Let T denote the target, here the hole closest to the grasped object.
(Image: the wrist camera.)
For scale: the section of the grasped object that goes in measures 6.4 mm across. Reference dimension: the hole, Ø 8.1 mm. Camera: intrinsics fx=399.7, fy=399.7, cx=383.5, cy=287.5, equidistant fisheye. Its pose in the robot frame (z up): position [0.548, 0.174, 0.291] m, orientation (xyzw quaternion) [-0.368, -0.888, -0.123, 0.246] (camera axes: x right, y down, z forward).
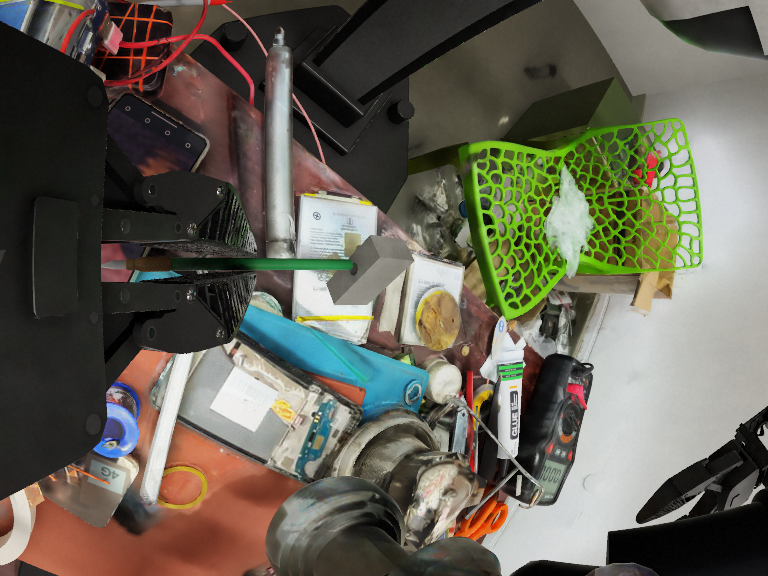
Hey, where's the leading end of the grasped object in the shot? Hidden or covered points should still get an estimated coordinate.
[350, 264]

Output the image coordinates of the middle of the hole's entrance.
[353, 269]

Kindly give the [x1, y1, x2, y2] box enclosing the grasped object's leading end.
[346, 259, 353, 269]

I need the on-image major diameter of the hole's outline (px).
13 px

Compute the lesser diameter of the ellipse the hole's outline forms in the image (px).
8 px

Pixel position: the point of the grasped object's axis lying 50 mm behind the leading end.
[278, 264]

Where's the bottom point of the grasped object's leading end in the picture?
[349, 269]

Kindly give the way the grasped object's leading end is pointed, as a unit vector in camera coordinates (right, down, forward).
[0.71, -0.03, 0.70]

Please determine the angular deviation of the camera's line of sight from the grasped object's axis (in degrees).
50.4°

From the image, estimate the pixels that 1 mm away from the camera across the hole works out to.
1.0

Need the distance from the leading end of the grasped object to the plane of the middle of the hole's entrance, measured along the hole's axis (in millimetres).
4.4 mm

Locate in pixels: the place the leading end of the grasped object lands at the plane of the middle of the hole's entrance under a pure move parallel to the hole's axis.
[355, 265]

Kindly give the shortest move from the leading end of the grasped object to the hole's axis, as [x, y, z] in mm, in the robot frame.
[2.0, 1.4, -1.6]

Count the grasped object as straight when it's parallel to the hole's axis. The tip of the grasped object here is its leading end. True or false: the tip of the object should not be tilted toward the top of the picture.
True

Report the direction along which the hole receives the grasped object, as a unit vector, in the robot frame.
[-0.66, 0.72, -0.22]

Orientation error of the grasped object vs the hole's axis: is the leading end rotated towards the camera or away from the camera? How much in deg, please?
Away, 0.1°

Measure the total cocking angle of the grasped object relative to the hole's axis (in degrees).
3.3°
